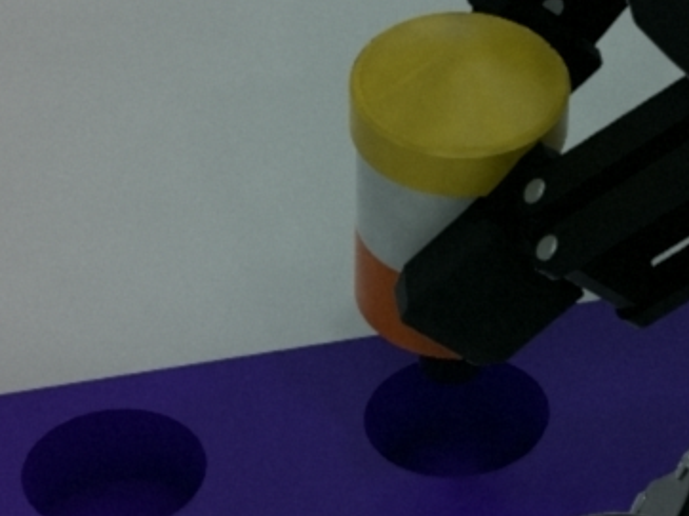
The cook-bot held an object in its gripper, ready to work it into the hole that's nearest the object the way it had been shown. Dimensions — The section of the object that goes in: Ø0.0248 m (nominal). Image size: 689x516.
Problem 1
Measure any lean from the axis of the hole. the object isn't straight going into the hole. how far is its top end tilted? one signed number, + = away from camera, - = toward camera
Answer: -3.7°

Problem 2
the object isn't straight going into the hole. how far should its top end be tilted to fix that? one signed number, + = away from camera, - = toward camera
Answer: +3.7°

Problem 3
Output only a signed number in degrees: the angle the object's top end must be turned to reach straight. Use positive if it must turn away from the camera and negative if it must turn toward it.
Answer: 3.7

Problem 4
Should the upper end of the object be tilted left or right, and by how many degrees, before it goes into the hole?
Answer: Left, 4.3 degrees

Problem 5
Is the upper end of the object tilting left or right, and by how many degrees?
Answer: Right, 4.3 degrees

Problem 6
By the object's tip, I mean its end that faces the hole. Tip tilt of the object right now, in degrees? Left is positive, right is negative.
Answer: +4.3°
